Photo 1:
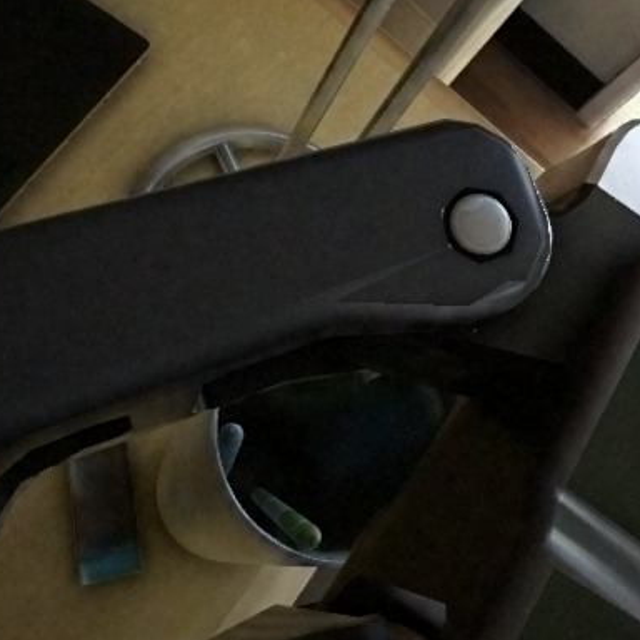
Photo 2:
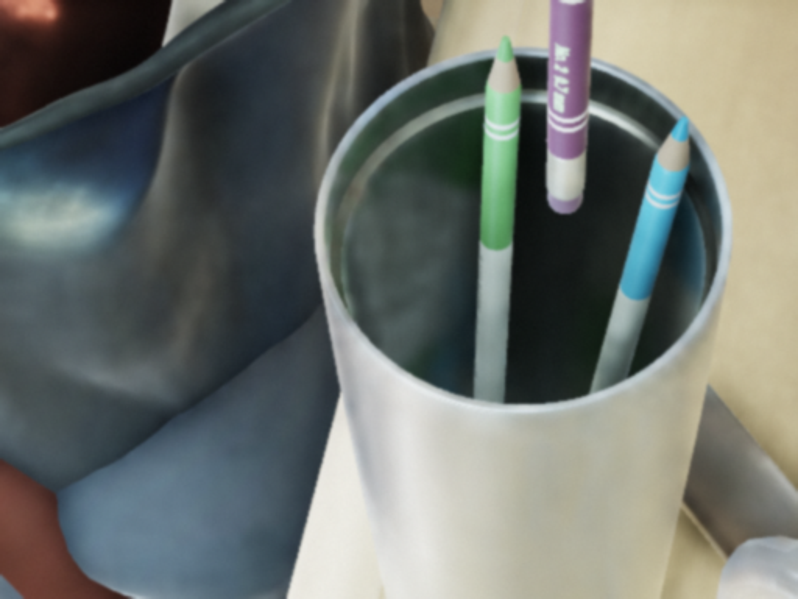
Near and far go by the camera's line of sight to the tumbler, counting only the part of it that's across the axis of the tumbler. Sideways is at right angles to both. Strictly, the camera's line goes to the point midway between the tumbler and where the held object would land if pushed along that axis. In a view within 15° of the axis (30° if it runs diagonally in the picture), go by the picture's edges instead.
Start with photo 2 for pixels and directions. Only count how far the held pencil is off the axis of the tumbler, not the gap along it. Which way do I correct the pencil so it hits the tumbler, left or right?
left
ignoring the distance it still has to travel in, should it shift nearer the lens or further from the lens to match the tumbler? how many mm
further from the lens, 8.5 mm
